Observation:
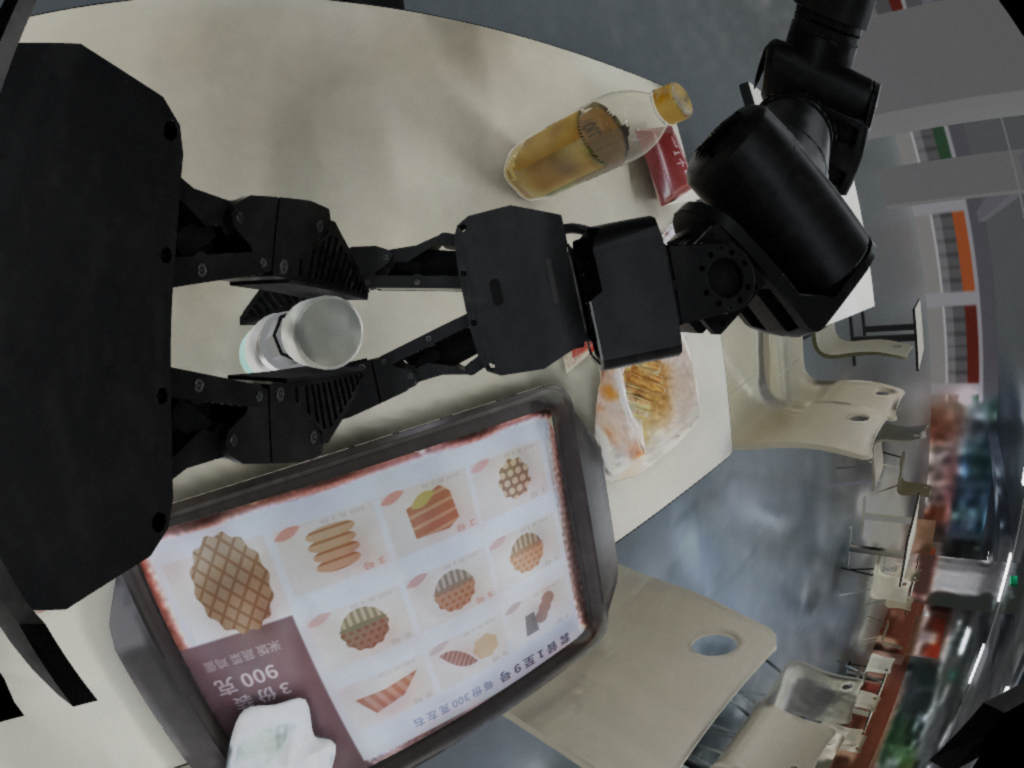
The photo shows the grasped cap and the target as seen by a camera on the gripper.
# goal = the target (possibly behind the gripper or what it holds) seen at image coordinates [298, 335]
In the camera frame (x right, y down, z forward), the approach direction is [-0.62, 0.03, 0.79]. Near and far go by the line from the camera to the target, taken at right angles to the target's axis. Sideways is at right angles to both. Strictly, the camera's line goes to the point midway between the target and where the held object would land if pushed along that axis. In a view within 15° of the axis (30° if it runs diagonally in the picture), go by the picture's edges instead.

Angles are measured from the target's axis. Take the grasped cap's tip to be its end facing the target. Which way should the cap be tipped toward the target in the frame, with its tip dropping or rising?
dropping
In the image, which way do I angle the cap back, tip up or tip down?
Tip down
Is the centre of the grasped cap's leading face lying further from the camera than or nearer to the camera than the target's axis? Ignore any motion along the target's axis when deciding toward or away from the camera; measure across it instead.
further
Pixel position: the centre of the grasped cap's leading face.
(313, 332)
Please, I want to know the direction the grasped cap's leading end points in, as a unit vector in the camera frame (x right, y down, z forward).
[-0.64, -0.09, 0.77]
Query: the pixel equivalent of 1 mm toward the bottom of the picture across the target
2.2
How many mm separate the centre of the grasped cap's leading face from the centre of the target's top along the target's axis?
Can't tell exactly when looking along the axis: roughly 0 to 14 mm. A side view would help.
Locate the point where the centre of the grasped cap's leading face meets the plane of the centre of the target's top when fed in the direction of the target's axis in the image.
(309, 334)
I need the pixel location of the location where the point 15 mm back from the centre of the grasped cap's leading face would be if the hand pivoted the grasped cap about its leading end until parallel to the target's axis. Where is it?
(321, 328)
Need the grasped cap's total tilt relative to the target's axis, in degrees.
7
